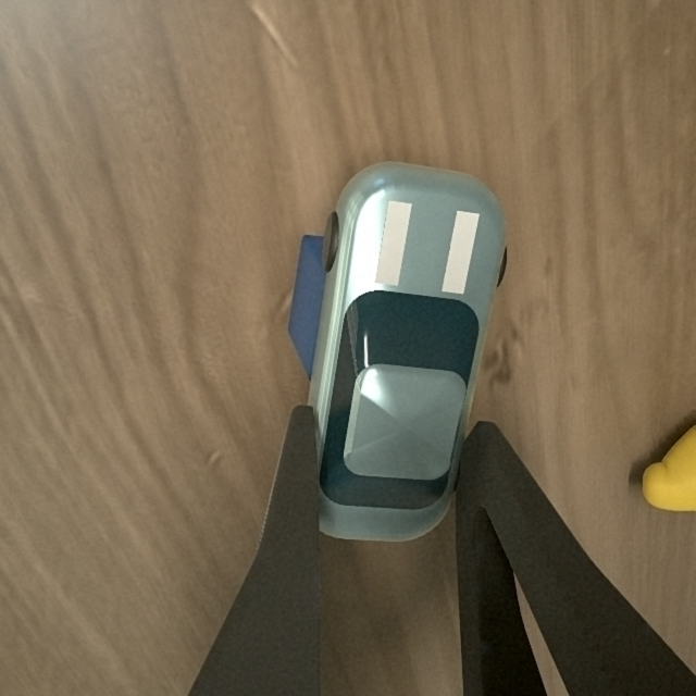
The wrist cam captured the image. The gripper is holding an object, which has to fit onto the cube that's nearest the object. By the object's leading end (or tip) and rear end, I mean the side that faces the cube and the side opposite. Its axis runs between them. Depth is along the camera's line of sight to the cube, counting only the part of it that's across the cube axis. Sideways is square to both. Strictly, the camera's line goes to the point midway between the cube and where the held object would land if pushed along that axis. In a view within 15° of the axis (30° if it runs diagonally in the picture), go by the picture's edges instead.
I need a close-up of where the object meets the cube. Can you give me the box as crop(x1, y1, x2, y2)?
crop(180, 190, 560, 570)
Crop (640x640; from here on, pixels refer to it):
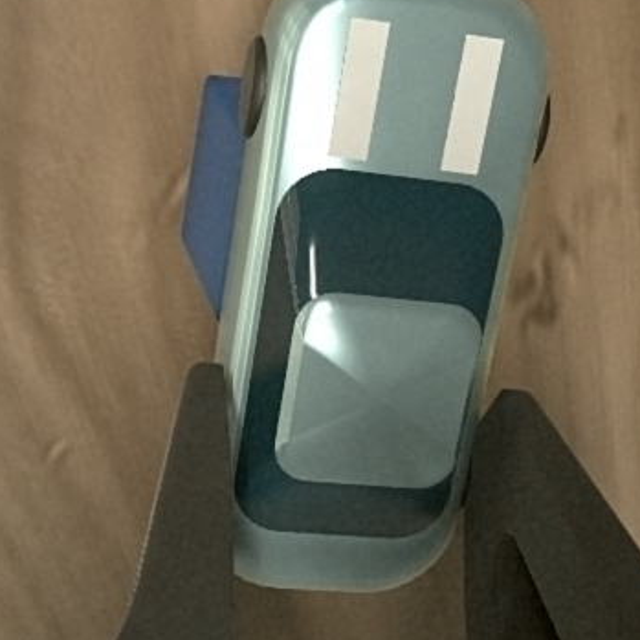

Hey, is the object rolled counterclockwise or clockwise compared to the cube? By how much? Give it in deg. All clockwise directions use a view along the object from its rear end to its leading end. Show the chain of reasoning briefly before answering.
Across its leading end, its midline runs from (215, 260) to (479, 288)
Matched to the cube, that would run from (214, 263) to (480, 286)
So it's rolled about 1° clockwise
Final answer: 1° clockwise

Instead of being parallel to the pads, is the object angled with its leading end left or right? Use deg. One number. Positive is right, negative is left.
0

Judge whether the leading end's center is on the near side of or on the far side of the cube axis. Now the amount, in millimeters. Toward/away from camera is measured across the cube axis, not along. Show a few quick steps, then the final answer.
Leading end at (350, 274), cube at (329, 241)
Gap along the axis ≈ 8.5 mm
Pushed straight on, it lands at (328, 243)
Its miss has a component of 0.6 px to the far side
Scale that way ≈ 6.78 px/mm
Offset = 0.6 / 6.78 = 0.1 mm
Final answer: 0.1 mm to the far side

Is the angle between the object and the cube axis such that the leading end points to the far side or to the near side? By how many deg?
14° to the far side

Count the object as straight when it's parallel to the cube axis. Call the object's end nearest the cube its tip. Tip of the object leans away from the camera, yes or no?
Yes

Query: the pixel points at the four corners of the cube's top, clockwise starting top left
(246, 137), (447, 151), (401, 332), (214, 330)

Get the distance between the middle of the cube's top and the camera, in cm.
14.0 cm

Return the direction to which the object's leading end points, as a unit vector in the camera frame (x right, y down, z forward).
[-0.15, -0.28, 0.95]
